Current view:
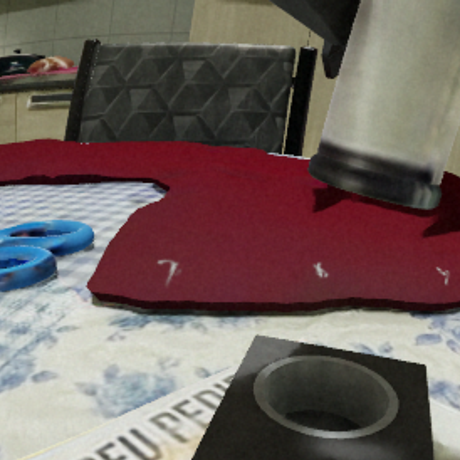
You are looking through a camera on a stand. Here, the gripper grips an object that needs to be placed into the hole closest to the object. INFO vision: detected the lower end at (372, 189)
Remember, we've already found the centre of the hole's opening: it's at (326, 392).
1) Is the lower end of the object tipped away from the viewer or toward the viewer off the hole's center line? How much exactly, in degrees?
Toward, 3°
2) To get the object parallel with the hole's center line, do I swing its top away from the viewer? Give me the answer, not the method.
No
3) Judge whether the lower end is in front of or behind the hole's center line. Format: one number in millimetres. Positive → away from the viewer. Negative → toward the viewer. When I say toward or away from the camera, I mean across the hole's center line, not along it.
5.2
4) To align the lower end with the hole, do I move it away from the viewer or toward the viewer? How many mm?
Toward, 5.2 mm
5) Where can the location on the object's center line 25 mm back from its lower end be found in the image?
(418, 37)
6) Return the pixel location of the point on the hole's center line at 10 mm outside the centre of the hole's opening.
(335, 341)
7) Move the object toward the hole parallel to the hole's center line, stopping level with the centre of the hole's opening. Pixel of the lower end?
(338, 378)
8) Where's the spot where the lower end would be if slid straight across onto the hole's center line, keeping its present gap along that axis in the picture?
(360, 193)
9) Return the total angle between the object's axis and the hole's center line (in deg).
6°
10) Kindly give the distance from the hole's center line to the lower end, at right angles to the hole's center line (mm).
5.5 mm
